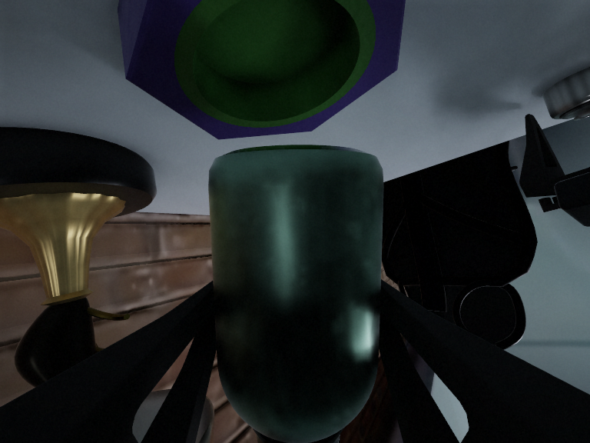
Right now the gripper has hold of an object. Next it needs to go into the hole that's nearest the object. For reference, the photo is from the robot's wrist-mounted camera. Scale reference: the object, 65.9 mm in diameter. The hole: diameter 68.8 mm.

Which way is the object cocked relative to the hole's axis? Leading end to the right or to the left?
right
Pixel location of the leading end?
[295, 156]
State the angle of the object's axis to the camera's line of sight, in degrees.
83
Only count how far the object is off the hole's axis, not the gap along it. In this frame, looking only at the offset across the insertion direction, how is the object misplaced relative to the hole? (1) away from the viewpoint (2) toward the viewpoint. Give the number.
2
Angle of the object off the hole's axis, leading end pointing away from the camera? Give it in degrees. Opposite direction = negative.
-15
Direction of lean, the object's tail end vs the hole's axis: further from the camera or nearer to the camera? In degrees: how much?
15 degrees further
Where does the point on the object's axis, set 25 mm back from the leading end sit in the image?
[296, 220]
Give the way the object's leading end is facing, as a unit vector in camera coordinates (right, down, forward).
[-0.01, -0.99, -0.12]
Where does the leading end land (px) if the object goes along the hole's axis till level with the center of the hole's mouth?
[276, 70]
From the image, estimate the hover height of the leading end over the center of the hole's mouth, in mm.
38.5
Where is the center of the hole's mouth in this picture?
[278, 75]
